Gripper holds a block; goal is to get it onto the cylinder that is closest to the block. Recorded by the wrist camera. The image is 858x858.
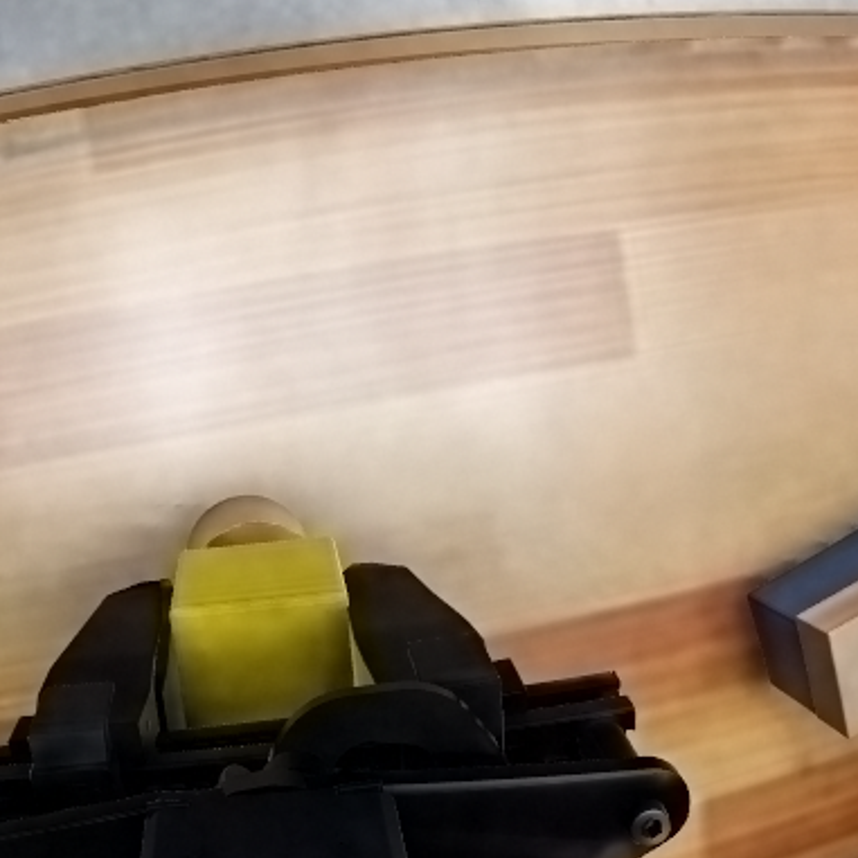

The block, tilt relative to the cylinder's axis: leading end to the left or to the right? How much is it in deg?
right, 5 deg

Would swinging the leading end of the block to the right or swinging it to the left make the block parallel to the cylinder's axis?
left

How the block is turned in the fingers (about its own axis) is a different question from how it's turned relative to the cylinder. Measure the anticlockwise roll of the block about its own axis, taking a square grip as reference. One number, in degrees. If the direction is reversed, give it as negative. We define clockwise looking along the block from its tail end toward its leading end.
-1

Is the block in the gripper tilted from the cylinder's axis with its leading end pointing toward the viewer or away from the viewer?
toward

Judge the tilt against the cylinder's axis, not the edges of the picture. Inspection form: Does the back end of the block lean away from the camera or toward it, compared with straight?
The back end leans 5° away from the camera.

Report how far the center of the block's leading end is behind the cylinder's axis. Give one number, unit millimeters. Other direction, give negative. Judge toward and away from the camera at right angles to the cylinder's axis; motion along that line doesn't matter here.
0

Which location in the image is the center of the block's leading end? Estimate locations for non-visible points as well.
(264, 617)

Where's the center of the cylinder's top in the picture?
(257, 591)

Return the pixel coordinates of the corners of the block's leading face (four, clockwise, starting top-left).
(178, 549), (333, 533), (344, 681), (198, 695)

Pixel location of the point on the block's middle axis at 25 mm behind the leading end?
(266, 678)

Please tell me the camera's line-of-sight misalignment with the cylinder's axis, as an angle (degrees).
16 deg

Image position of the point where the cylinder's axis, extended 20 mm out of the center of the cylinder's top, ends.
(265, 620)

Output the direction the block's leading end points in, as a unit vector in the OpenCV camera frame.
[0.04, -0.26, 0.96]

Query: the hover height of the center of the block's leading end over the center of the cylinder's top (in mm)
18 mm

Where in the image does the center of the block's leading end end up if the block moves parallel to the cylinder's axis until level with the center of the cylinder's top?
(256, 590)

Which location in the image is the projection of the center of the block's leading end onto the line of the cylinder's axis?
(265, 617)
